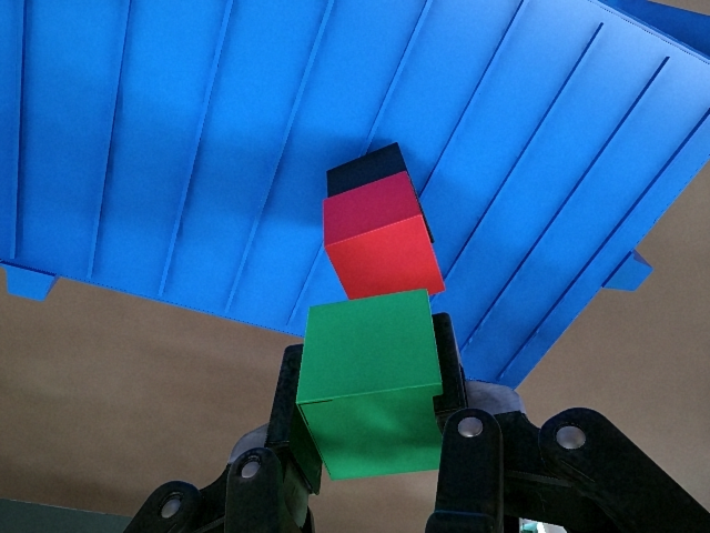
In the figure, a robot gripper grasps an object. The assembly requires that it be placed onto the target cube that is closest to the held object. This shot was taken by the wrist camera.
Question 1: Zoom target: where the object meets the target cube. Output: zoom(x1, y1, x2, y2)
zoom(220, 120, 620, 520)
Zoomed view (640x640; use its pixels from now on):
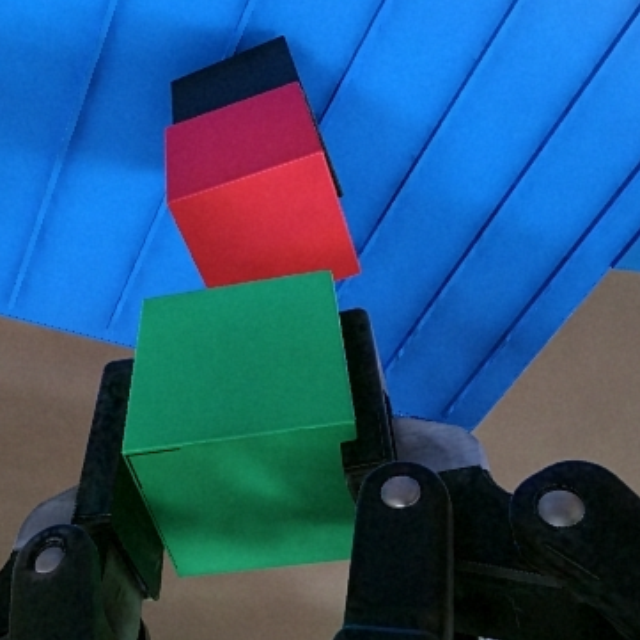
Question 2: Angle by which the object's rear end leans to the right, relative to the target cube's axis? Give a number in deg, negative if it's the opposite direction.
-5
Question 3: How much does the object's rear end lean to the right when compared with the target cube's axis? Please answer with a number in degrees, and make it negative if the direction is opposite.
-5
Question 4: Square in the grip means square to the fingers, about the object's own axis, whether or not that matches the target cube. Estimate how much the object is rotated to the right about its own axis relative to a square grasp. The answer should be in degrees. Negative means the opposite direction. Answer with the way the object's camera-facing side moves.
7
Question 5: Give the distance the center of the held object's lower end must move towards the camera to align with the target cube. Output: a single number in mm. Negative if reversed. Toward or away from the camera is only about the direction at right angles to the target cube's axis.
3.2
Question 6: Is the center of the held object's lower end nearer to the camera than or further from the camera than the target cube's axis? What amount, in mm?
Further, 3.2 mm
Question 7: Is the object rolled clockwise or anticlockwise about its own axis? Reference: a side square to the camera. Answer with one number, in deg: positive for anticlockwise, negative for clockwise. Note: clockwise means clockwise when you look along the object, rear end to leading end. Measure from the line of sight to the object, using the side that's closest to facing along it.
10
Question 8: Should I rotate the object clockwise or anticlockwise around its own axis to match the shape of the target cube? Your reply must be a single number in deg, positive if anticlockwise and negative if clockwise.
7
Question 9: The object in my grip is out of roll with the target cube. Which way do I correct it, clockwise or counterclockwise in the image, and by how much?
Counterclockwise, by 7°.
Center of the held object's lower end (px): x=253, y=350
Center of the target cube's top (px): x=268, y=240
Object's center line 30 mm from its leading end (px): x=256, y=481
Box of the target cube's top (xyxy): [165, 149, 363, 319]
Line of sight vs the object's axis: 45 deg
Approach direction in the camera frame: [-0.07, -0.57, 0.82]
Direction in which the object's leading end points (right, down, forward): [0.02, -0.60, 0.80]
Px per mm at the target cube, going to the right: 4.5
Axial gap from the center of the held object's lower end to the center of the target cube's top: 30.7 mm
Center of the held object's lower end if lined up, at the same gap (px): x=287, y=332
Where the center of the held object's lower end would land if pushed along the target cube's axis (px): x=239, y=256
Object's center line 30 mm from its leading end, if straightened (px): x=272, y=477
